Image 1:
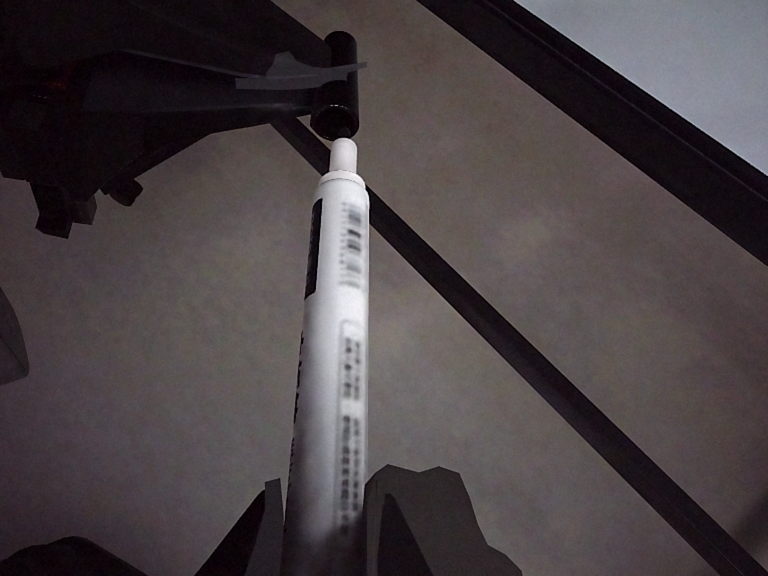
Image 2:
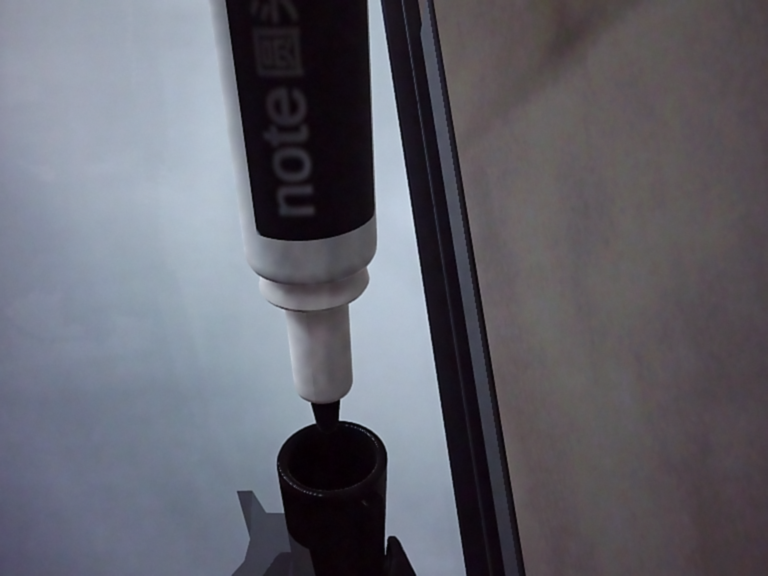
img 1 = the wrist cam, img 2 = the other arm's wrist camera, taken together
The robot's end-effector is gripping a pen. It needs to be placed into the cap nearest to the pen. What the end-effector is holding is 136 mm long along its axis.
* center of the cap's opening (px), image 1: [335, 124]
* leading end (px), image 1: [344, 128]
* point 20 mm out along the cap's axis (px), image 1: [332, 175]
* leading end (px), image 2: [328, 431]
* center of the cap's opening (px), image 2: [332, 455]
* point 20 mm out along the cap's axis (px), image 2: [324, 326]
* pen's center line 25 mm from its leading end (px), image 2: [313, 265]
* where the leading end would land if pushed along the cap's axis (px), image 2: [328, 440]
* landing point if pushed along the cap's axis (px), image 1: [344, 124]
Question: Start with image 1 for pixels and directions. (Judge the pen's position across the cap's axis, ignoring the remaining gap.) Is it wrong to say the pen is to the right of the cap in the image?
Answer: No
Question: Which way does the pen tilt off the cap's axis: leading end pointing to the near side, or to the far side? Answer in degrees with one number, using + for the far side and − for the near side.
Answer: 1
